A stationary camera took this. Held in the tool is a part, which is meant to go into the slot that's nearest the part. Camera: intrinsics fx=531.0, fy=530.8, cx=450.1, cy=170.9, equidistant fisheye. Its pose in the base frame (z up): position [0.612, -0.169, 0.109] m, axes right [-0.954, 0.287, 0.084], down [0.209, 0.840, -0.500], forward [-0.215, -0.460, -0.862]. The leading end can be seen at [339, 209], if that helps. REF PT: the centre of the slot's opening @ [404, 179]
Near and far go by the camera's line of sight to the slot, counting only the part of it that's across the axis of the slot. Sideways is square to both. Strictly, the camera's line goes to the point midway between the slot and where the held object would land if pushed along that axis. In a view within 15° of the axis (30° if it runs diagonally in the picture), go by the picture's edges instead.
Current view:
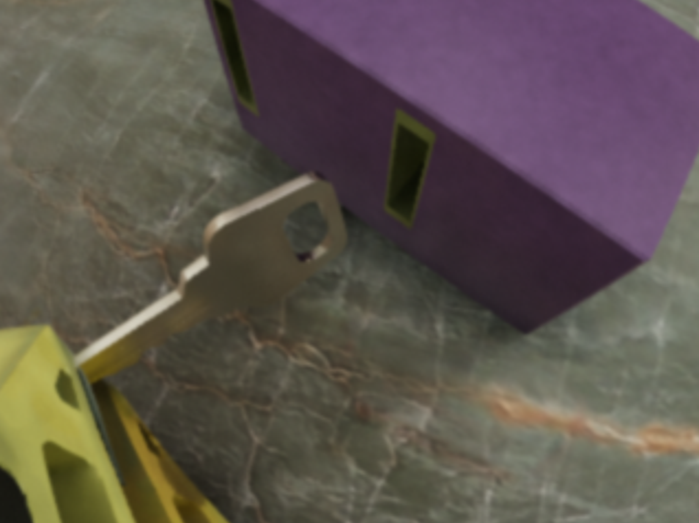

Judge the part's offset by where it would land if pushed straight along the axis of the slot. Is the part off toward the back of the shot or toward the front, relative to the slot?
Toward the front
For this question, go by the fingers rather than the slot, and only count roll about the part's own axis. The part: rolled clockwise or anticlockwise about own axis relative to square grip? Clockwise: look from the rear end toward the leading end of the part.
clockwise
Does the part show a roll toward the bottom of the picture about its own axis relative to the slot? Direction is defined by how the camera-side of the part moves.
no
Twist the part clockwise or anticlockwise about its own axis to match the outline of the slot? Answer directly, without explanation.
clockwise
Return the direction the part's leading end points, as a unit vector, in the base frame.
[-0.93, -0.37, -0.01]
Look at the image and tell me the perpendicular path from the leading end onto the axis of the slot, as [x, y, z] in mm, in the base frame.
[-1.7, 2.0, -6.2]
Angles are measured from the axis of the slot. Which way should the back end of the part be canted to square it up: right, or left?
It should be canted right.
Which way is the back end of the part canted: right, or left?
It's canted left.
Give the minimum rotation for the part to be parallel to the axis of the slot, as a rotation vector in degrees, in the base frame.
[-1, 1, 18]
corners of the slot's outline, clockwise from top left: [398, 122], [429, 143], [410, 221], [387, 205]
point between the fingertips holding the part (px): [44, 369]
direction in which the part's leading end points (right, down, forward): [0.78, -0.50, 0.38]
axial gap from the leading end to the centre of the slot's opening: 12.5 mm
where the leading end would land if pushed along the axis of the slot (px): [391, 150]
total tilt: 17.6 degrees
